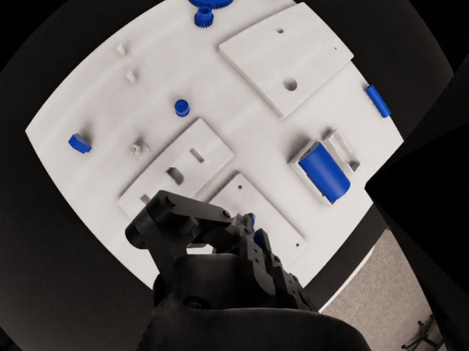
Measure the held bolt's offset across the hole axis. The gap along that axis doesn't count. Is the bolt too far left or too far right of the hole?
left
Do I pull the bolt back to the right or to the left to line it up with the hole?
right
